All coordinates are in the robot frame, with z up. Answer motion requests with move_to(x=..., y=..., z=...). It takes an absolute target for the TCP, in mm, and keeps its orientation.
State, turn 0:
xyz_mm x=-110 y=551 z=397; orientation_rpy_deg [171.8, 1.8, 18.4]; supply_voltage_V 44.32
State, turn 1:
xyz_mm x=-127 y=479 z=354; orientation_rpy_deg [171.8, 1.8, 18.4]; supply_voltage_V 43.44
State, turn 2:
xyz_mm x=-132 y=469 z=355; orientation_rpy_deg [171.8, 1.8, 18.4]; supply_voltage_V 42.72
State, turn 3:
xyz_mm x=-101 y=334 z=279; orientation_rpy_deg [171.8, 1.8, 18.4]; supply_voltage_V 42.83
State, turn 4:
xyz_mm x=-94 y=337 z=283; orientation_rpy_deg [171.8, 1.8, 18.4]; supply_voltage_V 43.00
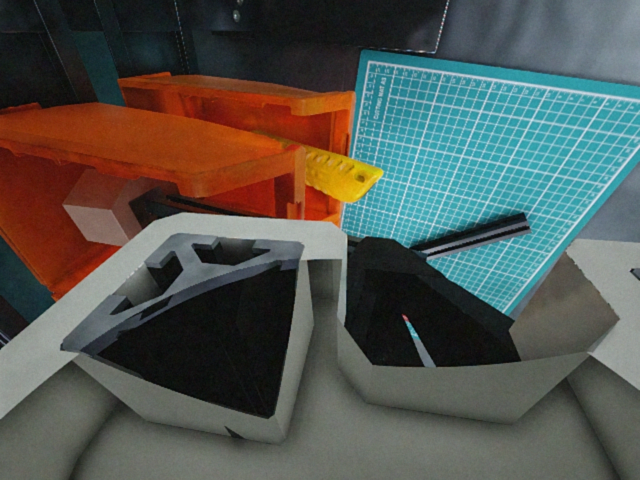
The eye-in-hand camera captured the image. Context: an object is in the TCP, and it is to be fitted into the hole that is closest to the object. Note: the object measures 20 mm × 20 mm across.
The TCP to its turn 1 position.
move_to(x=-127, y=479, z=354)
